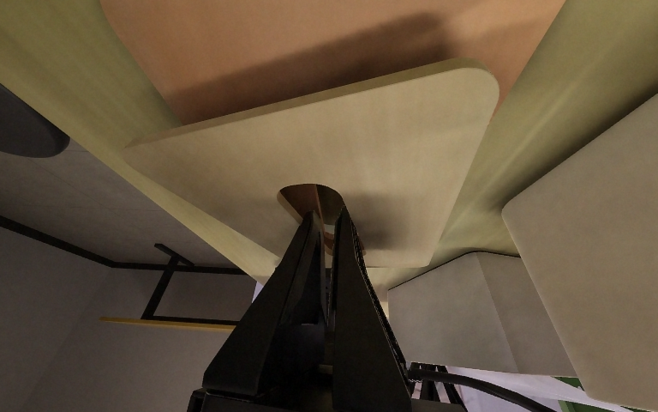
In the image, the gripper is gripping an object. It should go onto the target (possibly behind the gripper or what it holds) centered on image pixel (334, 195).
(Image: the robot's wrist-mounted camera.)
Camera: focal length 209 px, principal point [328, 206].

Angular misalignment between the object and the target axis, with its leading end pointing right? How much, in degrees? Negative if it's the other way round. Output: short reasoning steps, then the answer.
Leading end at [333, 226]
10 mm back along its center line: [331, 243]
If it were straight, that would be at [332, 242]
The difference has a component of 0.2 px left
At about 1.83 px/mm, that's 0.2 / 1.83 = 0.1 mm
Its back end leans asin(0.1 / 10) = 1° that way, so its leading end points right
=> 1

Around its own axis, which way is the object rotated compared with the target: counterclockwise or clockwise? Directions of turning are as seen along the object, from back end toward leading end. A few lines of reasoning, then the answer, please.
Across its leading end, its midline runs from [249, 231] to [442, 219]
Matched to the target, that would run from [239, 223] to [436, 229]
So it's rolled about 12° counterclockwise
=> counterclockwise

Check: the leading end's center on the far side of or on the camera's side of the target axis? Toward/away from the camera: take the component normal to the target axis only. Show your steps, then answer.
Leading end at [333, 226], target at [334, 195]
Gap along the axis ≈ 12.6 mm
Pushed straight on, it lands at [333, 207]
Its miss has a component of 12.2 px away from the camera
Scale that way ≈ 1.0 px/mm
Offset = 12.2 / 1.0 = 12.2 mm
=> far side

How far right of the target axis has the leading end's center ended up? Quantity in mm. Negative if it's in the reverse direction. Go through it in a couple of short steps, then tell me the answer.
Leading end at [333, 226], target at [334, 195]
Gap along the axis ≈ 12.6 mm
Pushed straight on, it lands at [333, 207]
Its miss has a component of 0.2 px left
Scale that way ≈ 1.72 px/mm
Offset = 0.2 / 1.72 = 0.1 mm
=> -0.1

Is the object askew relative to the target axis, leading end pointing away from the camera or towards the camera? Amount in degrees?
5 deg towards

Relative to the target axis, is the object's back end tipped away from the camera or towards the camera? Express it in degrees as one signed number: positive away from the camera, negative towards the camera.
5

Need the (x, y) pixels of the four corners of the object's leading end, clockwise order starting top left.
[114, 143], [507, 44], [426, 261], [297, 263]

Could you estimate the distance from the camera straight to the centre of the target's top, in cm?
11.7 cm

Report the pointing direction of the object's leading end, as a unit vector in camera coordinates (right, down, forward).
[0.07, -0.87, 0.49]

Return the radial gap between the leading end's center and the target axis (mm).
12.2
